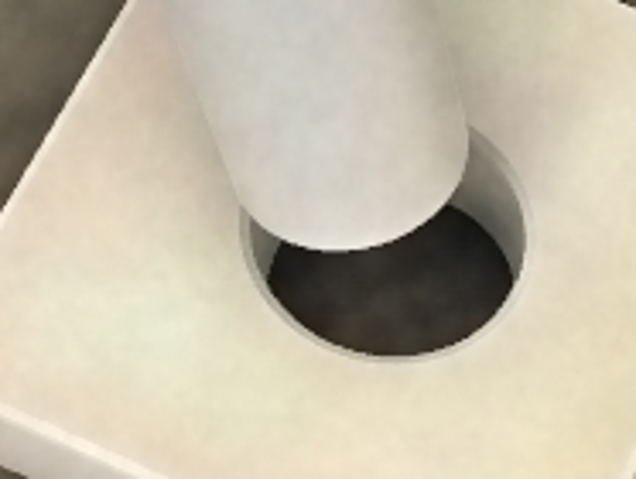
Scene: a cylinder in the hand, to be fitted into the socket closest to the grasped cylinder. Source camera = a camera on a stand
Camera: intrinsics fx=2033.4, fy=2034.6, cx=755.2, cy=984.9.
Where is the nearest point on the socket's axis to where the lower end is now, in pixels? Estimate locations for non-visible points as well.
[386, 185]

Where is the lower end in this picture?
[350, 156]

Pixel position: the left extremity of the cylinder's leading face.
[232, 172]

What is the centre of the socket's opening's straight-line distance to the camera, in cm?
14.2 cm

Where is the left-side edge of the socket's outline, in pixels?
[250, 231]

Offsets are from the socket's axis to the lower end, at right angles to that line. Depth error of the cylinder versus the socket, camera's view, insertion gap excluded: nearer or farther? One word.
farther

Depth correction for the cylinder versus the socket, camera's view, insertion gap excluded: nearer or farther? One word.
nearer

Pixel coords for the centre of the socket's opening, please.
[389, 229]

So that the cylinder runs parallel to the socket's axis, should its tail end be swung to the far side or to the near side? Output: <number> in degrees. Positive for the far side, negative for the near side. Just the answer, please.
-10

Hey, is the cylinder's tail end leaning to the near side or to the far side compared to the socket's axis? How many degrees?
far side, 10°

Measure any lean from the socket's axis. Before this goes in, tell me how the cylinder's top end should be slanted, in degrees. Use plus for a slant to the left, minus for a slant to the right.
-10°

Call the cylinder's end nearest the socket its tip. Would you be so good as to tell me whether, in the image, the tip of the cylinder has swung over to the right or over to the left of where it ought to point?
It has swung 10° over to the right.

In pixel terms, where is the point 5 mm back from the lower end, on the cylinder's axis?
[331, 95]

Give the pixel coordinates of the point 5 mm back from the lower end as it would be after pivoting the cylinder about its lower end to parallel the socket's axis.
[346, 106]

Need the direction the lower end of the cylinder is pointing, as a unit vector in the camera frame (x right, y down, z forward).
[0.05, 0.34, 0.94]

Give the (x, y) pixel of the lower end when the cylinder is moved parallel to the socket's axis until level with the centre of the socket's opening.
[354, 201]
